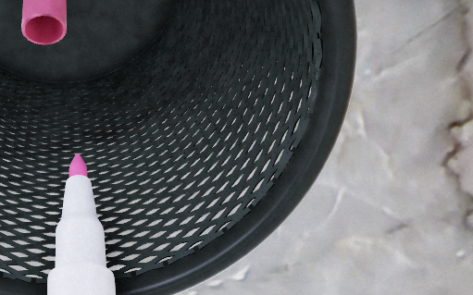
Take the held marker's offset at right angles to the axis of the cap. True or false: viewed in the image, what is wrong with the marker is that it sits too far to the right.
True
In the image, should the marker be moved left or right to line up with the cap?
Left
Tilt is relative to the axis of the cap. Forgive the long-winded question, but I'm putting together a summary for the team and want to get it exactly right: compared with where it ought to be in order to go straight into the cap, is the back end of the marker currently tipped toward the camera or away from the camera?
Toward
